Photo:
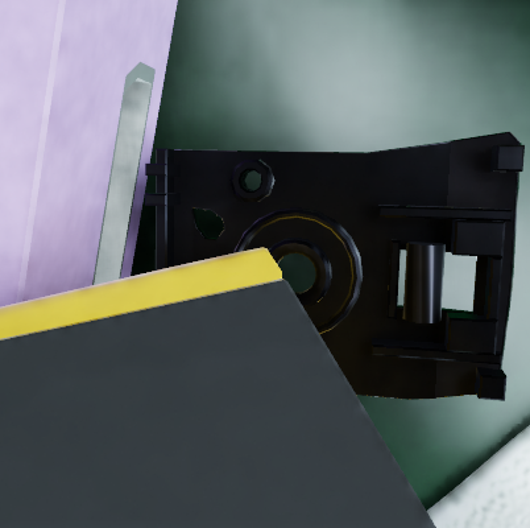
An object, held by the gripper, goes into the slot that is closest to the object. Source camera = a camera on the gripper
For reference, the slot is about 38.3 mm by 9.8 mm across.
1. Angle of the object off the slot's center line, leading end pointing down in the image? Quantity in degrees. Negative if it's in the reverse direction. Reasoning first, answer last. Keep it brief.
Leading end at (154, 268)
50 mm back along its center line: (489, 285)
If it were straight, that would be at (481, 349)
The difference has a component of 63.5 px up in the image
At about 7.08 px/mm, that's 63.5 / 7.08 = 9.0 mm
Its tail end leans asin(9.0 / 50) = 10° that way, so its leading end points down in the image
Final answer: 10
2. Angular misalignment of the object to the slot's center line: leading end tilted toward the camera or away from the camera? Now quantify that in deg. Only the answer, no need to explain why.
0°
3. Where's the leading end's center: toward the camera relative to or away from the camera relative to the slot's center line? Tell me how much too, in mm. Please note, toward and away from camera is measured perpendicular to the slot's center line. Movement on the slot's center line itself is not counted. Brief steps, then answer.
Leading end at (154, 268), slot at (121, 193)
Gap along the axis ≈ 10.9 mm
Pushed straight in, it lands at (91, 253)
Its miss has a component of 15.6 px toward the camera
Scale that way ≈ 2.59 px/mm
Offset = 15.6 / 2.59 = 6.0 mm
Final answer: toward, 6.0 mm
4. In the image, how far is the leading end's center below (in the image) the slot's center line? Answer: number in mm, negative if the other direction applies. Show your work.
Leading end at (154, 268), slot at (121, 193)
Gap along the axis ≈ 10.9 mm
Pushed straight in, it lands at (91, 253)
Its miss has a component of 64.3 px down in the image
Scale that way ≈ 6.07 px/mm
Offset = 64.3 / 6.07 = 10.6 mm
Final answer: 10.6
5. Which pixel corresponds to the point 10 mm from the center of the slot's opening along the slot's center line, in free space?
(176, 206)
